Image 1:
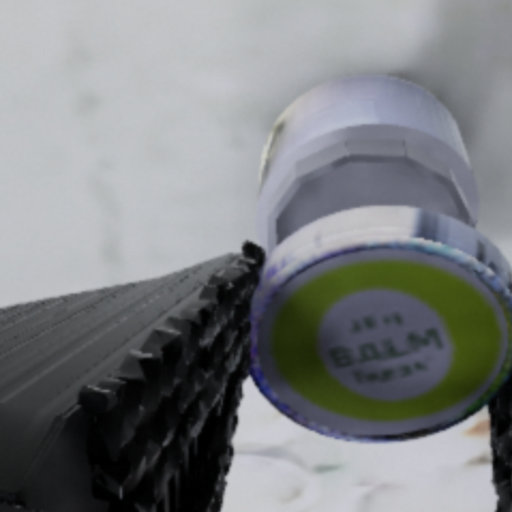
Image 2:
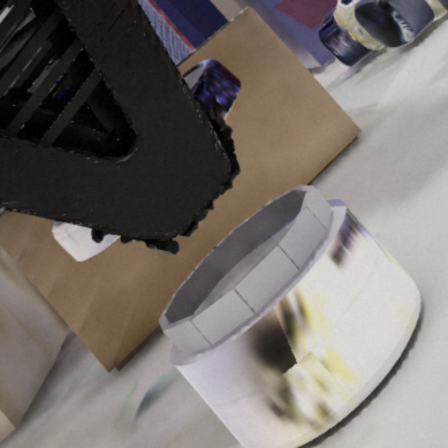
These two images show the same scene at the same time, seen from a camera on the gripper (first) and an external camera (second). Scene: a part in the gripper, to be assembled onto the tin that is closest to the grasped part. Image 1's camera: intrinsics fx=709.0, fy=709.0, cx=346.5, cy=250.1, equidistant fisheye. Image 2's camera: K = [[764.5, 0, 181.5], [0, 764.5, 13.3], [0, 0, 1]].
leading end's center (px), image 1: (382, 323)
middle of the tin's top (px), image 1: (370, 240)
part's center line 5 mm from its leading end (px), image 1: (382, 345)
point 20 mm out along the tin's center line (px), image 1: (378, 327)
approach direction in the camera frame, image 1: [-0.04, -0.65, 0.76]
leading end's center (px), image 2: (159, 168)
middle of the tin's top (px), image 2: (234, 253)
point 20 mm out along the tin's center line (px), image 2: (158, 165)
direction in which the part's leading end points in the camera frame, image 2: [0.73, 0.69, 0.05]
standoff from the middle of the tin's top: 19.5 mm
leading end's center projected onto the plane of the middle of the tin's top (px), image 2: (233, 253)
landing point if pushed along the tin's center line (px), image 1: (373, 240)

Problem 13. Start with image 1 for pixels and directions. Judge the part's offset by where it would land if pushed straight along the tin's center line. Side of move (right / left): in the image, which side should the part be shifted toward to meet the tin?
Left

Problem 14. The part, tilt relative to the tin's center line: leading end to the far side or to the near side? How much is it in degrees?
far side, 7°

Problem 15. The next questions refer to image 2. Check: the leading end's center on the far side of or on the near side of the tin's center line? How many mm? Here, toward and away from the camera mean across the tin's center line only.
far side, 0.6 mm
